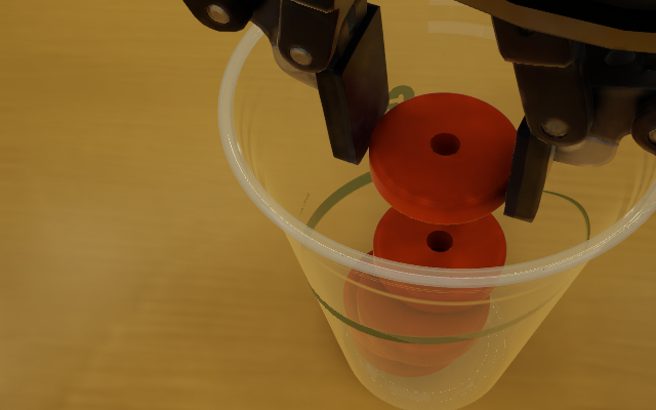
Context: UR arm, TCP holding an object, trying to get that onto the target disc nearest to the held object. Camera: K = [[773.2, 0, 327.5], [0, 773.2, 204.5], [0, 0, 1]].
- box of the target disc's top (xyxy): [373, 189, 506, 297]
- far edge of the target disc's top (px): (445, 189)
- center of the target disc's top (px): (439, 240)
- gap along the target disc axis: 28 mm
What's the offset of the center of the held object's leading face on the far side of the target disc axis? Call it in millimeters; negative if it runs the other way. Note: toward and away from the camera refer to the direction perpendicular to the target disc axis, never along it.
3
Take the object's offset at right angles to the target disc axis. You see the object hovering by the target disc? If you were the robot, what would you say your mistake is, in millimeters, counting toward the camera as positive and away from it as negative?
-3 mm
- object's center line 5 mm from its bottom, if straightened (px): (444, 154)
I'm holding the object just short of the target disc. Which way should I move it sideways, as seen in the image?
Right.
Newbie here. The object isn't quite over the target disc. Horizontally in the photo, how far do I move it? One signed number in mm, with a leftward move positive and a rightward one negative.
-1 mm
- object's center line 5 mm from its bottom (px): (444, 154)
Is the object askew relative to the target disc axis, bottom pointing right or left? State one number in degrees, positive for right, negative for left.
0
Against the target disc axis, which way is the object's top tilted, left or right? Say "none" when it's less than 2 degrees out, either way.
none
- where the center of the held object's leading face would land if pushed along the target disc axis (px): (436, 231)
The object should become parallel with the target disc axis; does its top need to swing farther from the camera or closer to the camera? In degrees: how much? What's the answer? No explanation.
farther, 1 degree
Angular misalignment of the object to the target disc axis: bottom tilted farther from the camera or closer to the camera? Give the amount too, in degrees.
farther, 1 degree
